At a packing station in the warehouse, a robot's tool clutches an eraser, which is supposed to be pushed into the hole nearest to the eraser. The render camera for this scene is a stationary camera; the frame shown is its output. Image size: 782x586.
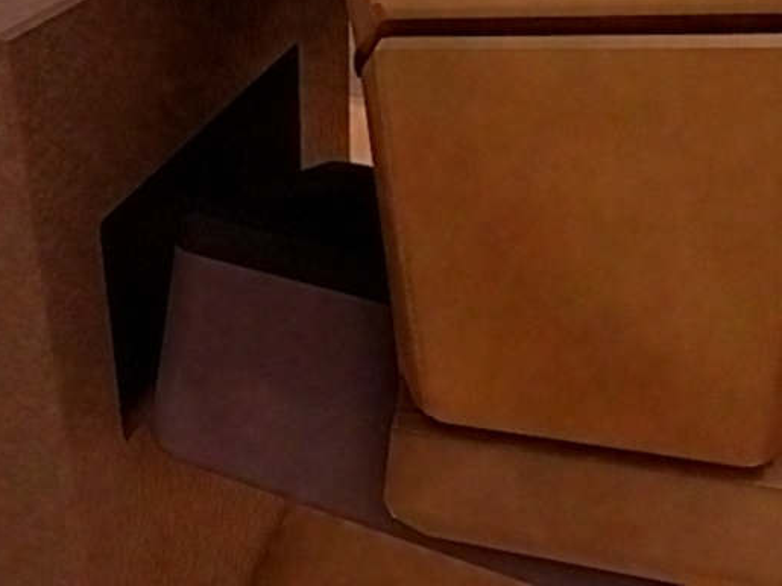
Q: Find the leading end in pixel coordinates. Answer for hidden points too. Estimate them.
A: (248, 277)
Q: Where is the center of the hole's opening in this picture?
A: (223, 214)
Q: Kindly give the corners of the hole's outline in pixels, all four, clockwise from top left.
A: (98, 223), (298, 41), (302, 209), (124, 445)
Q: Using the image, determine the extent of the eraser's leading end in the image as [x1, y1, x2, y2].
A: [139, 158, 326, 445]
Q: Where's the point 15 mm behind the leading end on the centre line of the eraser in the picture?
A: (358, 305)
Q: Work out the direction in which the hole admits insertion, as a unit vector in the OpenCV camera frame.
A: [-0.91, -0.11, 0.40]
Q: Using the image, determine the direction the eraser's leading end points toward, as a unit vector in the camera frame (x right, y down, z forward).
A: [-0.91, -0.19, 0.38]
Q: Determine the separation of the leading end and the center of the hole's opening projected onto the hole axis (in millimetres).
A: 4.2 mm
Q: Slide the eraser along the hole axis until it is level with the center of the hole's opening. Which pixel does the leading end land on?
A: (219, 272)
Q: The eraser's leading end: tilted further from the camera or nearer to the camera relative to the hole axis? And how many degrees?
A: Nearer, 2 deg
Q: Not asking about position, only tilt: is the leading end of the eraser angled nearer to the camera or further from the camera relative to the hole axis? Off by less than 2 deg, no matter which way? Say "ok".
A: ok
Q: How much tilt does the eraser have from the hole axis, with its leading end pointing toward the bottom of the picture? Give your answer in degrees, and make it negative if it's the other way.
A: -4
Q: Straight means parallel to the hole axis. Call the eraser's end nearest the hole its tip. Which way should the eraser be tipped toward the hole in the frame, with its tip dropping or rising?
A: dropping
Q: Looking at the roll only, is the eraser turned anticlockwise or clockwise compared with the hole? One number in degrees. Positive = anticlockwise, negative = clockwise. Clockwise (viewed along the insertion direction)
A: -18
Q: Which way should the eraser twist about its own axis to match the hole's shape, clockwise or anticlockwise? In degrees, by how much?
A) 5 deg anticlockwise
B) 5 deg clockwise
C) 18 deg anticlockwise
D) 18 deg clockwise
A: C
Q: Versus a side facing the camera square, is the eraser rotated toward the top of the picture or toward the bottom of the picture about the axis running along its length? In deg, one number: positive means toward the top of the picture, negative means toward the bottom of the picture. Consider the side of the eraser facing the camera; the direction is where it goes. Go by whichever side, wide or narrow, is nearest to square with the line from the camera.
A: -16
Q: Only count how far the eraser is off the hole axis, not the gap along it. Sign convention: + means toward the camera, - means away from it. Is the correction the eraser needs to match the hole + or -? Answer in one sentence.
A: The correction is +.
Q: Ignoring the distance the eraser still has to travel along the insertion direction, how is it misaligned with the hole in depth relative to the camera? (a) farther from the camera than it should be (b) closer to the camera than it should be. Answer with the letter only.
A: a
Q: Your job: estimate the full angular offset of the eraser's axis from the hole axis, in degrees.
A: 5 deg
